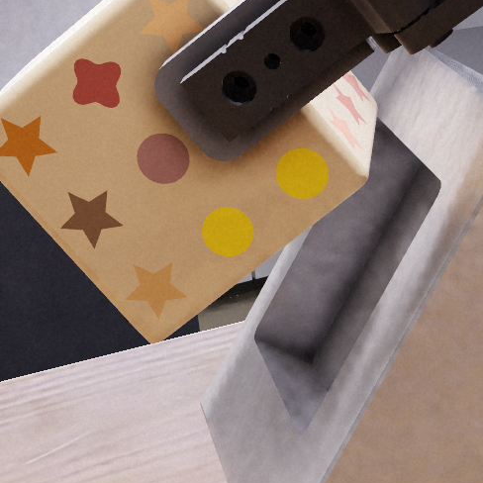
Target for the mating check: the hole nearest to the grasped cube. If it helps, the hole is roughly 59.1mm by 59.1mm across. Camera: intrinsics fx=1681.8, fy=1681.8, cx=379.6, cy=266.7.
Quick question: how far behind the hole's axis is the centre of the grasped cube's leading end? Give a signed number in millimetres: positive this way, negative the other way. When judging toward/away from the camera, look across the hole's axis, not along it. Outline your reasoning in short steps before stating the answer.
Leading end at [273, 222], hole at [339, 266]
Gap along the axis ≈ 16.1 mm
Pushed straight in, it lands at [338, 253]
Its miss has a component of 6.7 px away from the viewer
Scale that way ≈ 1.54 px/mm
Offset = 6.7 / 1.54 = 4.4 mm
So: 4.4
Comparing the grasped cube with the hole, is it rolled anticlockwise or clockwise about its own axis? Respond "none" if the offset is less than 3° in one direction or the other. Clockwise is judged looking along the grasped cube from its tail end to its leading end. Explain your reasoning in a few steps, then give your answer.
Across its leading end, its midline runs from [174, 300] to [377, 142]
Matched to the hole, that would run from [172, 307] to [376, 137]
So it's rolled about 11° clockwise
So: clockwise
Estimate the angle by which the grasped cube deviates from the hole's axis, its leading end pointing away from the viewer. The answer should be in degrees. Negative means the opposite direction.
-5
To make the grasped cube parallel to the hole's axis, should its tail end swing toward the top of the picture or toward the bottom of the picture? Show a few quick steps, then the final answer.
Leading end at [273, 222]
50 mm back along its center line: [116, 42]
If it were straight, that would be at [59, 121]
The difference has a component of 96.7 px toward the top of the picture
At about 4.9 px/mm, that's 96.7 / 4.9 = 19.7 mm
Its tail end leans asin(19.7 / 50) = 23° that way, so its leading end points toward the bottom of the picture
So: down
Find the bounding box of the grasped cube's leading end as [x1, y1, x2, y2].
[153, 108, 381, 350]
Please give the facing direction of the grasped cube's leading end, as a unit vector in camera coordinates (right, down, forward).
[0.63, 0.74, 0.24]
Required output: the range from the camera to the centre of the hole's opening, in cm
36.0 cm
